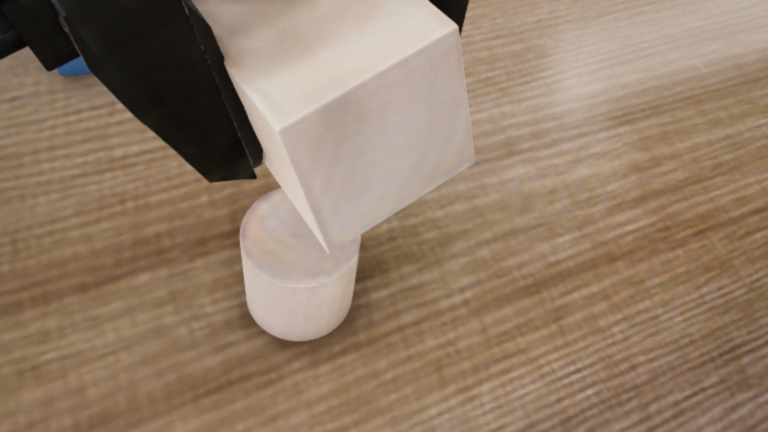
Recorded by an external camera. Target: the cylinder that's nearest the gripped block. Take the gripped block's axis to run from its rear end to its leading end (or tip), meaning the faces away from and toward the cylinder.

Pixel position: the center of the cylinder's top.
(301, 232)
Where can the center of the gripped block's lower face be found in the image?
(320, 108)
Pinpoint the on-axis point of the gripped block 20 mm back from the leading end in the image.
(291, 24)
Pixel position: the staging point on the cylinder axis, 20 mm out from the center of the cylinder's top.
(302, 182)
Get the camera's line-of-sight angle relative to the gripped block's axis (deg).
48 degrees
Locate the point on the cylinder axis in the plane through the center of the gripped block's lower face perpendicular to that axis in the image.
(303, 110)
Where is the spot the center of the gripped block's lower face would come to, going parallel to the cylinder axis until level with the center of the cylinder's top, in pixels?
(314, 230)
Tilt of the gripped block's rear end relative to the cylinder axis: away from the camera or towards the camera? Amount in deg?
Away, 3 degrees
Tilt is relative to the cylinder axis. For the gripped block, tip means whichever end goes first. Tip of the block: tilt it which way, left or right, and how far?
16° to the left
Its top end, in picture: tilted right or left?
left
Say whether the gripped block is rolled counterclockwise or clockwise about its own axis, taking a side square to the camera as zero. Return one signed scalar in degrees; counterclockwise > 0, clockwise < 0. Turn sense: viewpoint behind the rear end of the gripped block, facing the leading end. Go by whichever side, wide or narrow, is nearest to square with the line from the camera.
+15
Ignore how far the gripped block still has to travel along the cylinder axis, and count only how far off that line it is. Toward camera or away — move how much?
0.8 mm toward the camera.
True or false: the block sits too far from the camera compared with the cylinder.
True
